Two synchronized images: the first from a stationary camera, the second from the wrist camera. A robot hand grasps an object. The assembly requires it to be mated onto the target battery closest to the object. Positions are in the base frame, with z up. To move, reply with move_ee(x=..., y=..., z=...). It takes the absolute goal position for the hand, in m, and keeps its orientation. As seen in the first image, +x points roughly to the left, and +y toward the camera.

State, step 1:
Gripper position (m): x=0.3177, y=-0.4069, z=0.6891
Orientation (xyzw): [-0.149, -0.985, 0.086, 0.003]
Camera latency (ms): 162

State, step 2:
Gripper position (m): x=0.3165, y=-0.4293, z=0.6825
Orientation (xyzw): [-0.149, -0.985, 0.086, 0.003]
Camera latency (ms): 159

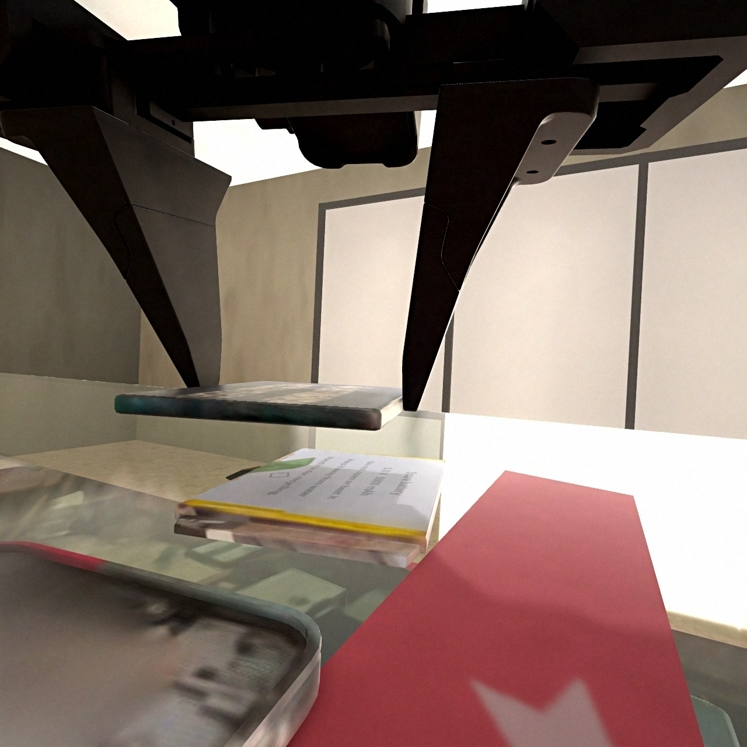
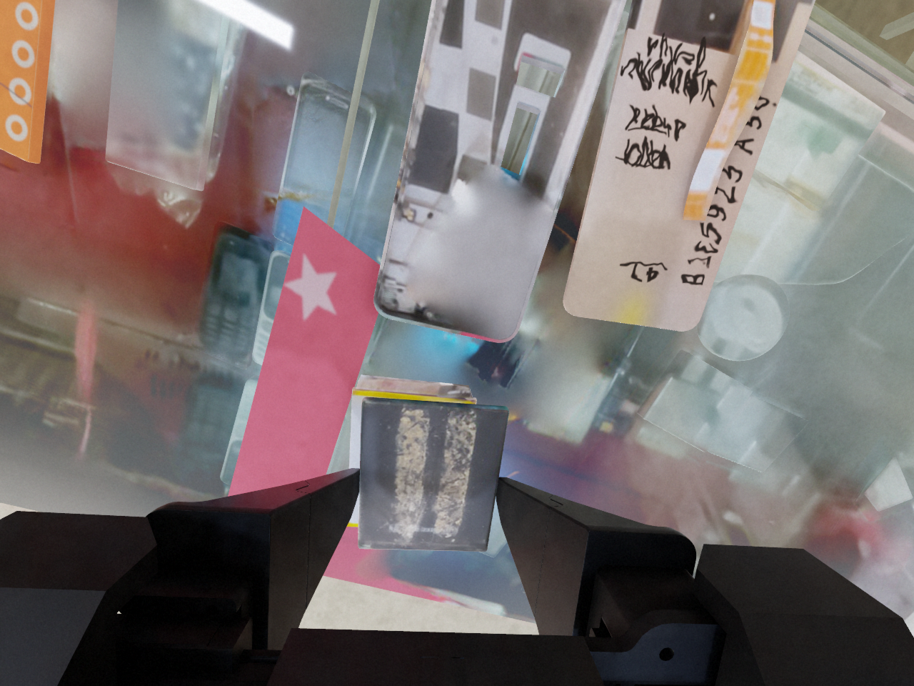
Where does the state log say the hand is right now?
x=0.3165, y=-0.4293, z=0.6825

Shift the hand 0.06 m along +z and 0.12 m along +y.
move_ee(x=0.3165, y=-0.3093, z=0.7425)

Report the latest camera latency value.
159 ms

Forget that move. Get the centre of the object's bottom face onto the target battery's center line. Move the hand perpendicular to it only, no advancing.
move_ee(x=0.3026, y=-0.4387, z=0.6825)

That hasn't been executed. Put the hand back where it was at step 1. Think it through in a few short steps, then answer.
Now at x=0.3165, y=-0.4293, z=0.6825
Move by x=0.0012, y=0.0224, z=0.0066
x: 0.3165 + 0.0012 = 0.3177
y: -0.4293 + 0.0224 = -0.4069
z: 0.6825 + 0.0066 = 0.6891
Answer: move_ee(x=0.3177, y=-0.4069, z=0.6891)
